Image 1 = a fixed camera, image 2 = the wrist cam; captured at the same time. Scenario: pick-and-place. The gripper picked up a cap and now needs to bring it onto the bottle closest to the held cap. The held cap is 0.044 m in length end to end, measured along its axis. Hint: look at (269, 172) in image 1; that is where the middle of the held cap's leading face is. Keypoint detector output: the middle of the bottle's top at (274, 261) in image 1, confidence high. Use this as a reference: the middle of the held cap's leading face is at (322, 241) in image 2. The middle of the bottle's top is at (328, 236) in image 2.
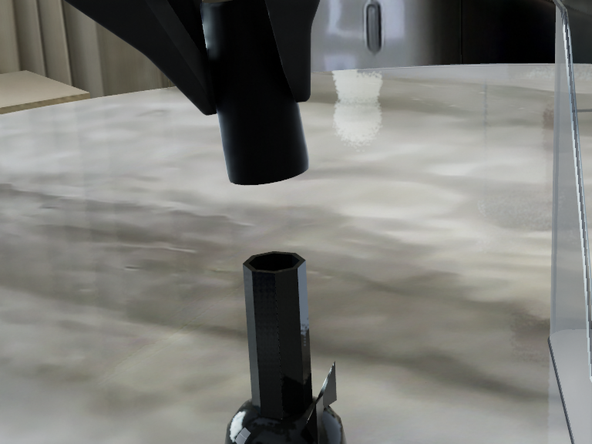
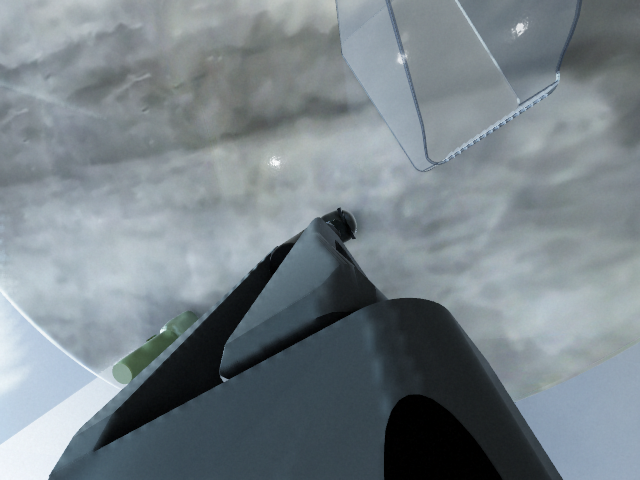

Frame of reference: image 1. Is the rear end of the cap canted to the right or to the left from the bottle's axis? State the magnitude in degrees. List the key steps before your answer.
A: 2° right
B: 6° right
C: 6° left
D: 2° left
Leading end at (269, 172)
30 mm back along its center line: (247, 53)
If it were straight, that would be at (261, 52)
The difference has a component of 13.9 px to the left
At about 4.16 px/mm, that's 13.9 / 4.16 = 3.3 mm
Its rear end leans asin(3.3 / 30) = 6° that way, so its leading end points to the right
=> C

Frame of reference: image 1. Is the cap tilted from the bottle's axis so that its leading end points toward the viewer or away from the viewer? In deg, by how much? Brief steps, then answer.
If it were straight, the cap would be seen about 74° from end-on
It's seen about 75° from end-on
Its rear end leans 75 - 74 = 1° away from the viewer, so its leading end points toward the viewer
=> 1° toward

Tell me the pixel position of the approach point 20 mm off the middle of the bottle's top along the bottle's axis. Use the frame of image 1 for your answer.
(269, 186)

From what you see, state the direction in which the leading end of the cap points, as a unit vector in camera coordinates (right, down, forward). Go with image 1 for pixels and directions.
[0.16, 0.94, 0.31]

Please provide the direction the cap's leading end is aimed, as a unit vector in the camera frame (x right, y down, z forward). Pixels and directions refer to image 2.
[0.24, -0.21, 0.95]

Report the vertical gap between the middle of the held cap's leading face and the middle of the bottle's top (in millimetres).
23.6

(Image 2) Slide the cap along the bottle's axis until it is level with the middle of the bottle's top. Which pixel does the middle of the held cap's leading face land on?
(328, 235)

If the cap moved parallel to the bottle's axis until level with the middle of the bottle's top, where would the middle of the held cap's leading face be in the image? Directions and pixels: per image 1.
(274, 261)

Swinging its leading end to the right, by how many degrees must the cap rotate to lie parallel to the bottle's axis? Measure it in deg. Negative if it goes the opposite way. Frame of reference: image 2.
-5
